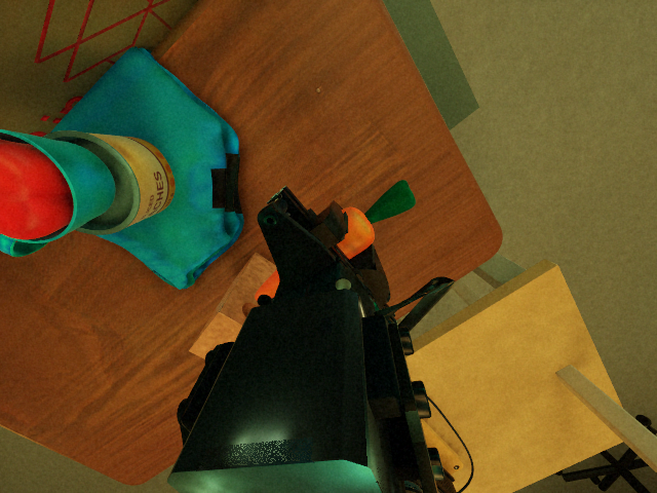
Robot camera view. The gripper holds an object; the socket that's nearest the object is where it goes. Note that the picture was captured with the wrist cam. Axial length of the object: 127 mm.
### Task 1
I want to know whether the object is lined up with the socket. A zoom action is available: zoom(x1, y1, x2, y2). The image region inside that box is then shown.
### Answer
zoom(210, 250, 320, 360)
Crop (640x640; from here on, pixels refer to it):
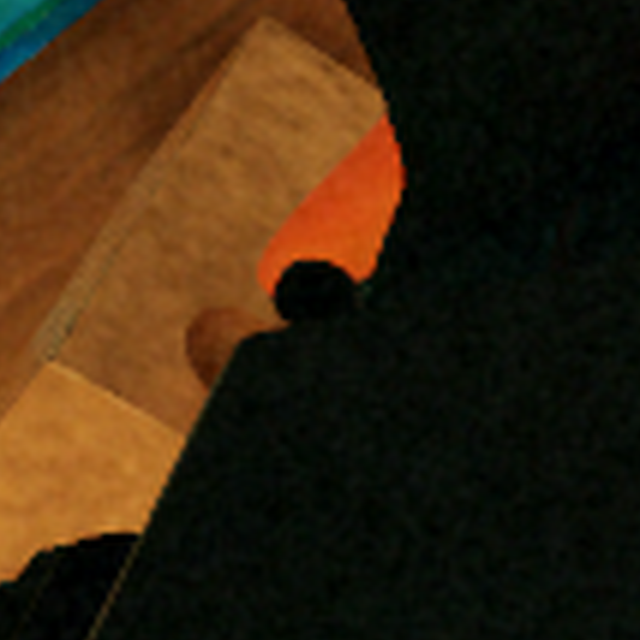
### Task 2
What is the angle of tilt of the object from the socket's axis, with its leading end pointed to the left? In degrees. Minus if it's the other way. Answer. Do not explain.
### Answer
14.0
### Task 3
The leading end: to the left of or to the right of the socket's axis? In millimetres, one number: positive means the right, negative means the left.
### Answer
-5
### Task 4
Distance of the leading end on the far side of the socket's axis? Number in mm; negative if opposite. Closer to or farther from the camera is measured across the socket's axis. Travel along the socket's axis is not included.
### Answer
2
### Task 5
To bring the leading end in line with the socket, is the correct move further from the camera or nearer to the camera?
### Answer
nearer
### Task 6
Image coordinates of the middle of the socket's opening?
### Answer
(255, 365)
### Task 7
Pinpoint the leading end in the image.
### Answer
(265, 286)
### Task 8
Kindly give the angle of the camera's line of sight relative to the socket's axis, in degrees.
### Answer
54.6
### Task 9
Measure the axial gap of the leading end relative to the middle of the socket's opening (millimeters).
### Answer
8
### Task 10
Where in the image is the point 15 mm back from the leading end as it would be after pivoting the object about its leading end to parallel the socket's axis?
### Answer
(336, 200)
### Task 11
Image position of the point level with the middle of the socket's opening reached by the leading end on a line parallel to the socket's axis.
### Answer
(229, 330)
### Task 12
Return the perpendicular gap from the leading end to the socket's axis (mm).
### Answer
6
